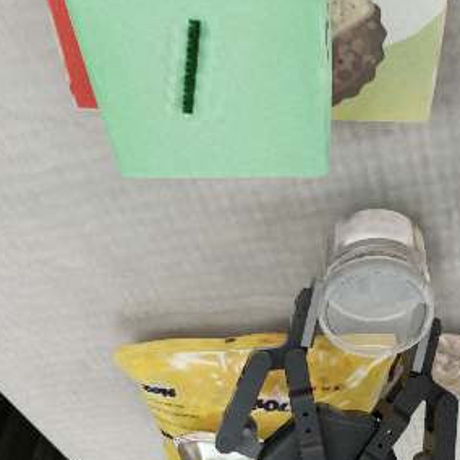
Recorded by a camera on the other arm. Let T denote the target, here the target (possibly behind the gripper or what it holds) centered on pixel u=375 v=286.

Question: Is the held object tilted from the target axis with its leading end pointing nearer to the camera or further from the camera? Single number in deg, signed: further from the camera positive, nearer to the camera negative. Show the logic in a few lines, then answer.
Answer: If it were straight, the held object would be seen about 47° from end-on
It's seen about 36° from end-on
Its tail end leans 47 - 36 = 11° nearer to the camera, so its leading end points further from the camera
So: 11

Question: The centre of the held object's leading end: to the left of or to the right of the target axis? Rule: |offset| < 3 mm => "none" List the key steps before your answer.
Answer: Leading end at (375, 305), target at (375, 286)
Gap along the axis ≈ 14.4 mm
Pushed straight on, it lands at (374, 286)
Its miss has a component of 1.2 px to the left
Scale that way ≈ 1.82 px/mm
Offset = 1.2 / 1.82 = 0.7 mm
So: none

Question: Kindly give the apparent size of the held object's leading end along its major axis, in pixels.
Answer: 118 px

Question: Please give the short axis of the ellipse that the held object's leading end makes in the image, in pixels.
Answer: 95 px

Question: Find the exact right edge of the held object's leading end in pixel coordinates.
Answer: (434, 302)

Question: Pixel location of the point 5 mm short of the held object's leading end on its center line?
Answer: (375, 310)

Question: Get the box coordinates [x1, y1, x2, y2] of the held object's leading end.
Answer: [317, 255, 434, 350]

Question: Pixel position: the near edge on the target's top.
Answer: (374, 245)

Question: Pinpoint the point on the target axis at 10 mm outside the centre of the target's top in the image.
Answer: (376, 299)

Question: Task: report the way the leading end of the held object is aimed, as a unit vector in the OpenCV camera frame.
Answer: [0.05, -0.61, 0.79]

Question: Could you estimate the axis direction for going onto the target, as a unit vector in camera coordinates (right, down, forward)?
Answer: [0.04, -0.75, 0.66]

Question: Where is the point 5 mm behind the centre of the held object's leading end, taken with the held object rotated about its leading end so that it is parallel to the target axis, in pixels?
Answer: (375, 312)
